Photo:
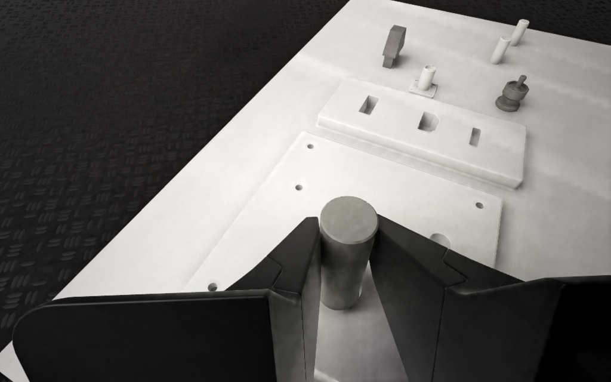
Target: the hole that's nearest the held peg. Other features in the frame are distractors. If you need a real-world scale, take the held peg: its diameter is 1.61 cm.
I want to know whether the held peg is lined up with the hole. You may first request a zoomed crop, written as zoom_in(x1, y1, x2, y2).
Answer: zoom_in(250, 200, 400, 350)
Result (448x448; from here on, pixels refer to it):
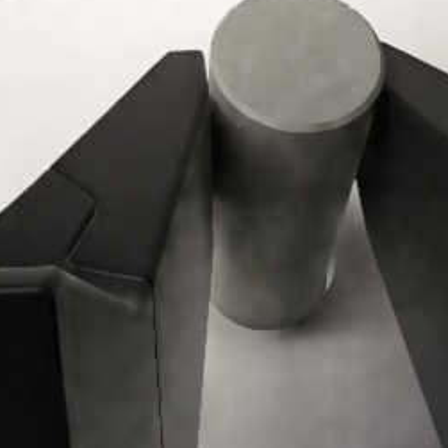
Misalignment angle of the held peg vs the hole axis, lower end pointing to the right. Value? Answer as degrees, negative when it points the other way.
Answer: +2
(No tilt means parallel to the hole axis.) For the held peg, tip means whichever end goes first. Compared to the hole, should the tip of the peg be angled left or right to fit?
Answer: Left.
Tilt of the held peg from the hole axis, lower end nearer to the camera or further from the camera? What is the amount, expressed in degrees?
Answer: 0°
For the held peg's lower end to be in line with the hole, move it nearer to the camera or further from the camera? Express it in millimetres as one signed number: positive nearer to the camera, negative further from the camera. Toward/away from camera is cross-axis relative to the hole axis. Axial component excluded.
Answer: -3.3
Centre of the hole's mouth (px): (270, 252)
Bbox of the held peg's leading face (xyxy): [199, 213, 322, 332]
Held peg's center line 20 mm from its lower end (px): (273, 200)
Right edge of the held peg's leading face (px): (322, 287)
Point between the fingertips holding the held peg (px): (263, 92)
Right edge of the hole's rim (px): (333, 271)
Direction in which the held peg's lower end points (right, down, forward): [0.01, 0.64, 0.77]
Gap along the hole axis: 1.4 mm
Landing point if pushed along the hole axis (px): (260, 274)
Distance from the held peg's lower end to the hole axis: 3.4 mm
